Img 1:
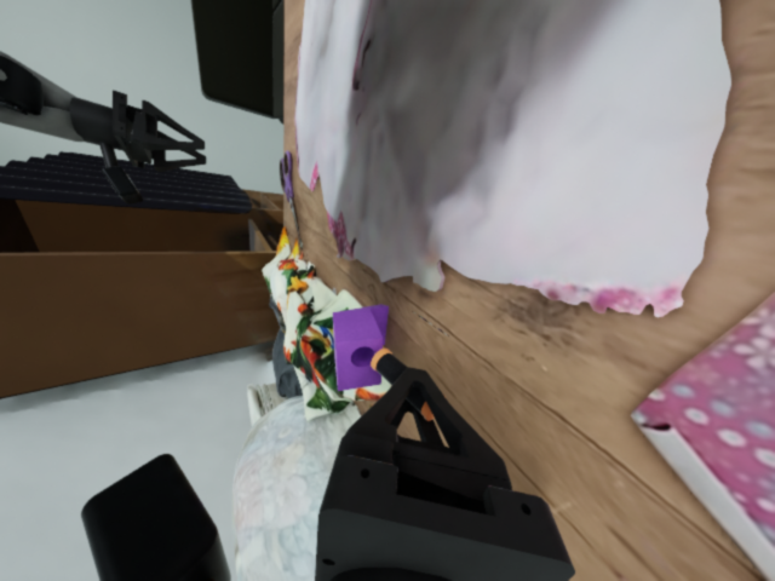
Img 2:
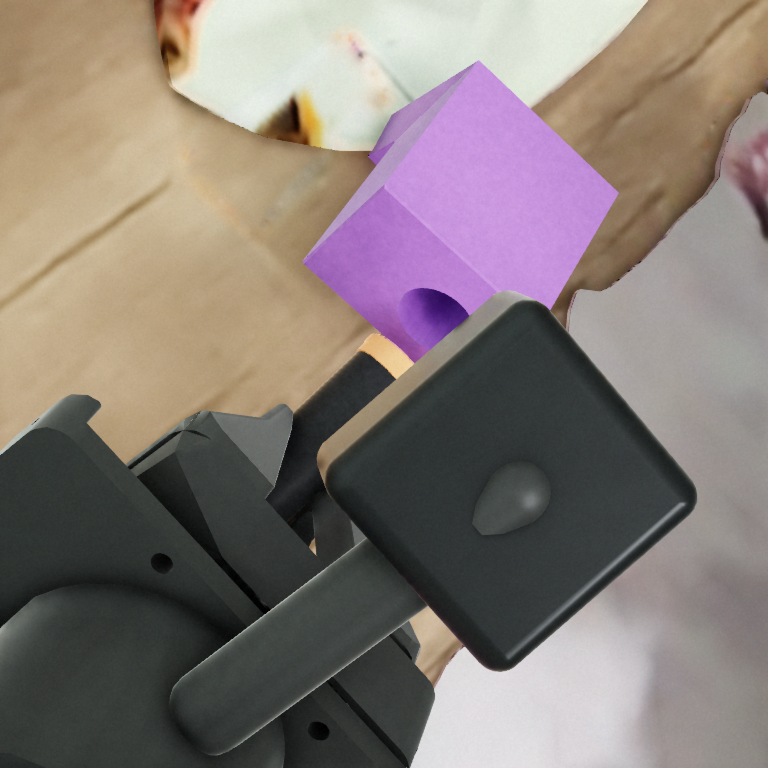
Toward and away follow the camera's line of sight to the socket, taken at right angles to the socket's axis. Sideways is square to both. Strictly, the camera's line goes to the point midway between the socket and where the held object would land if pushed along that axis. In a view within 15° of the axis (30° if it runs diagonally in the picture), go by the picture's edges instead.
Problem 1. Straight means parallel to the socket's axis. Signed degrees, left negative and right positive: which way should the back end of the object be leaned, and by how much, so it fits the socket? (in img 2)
+12°

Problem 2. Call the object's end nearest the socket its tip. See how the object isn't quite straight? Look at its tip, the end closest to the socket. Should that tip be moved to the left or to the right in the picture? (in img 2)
Left

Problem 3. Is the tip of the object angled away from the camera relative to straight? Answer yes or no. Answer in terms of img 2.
no

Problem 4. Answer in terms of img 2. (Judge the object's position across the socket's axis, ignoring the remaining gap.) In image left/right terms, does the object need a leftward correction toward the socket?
No

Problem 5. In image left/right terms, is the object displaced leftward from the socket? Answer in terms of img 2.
Yes

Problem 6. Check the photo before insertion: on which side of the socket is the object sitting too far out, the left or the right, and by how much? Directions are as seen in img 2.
The left, 2 mm

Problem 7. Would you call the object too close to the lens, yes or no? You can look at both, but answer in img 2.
No

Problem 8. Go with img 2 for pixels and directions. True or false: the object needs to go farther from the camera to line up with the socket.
False

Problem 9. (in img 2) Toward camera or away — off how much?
12 mm away from the camera.
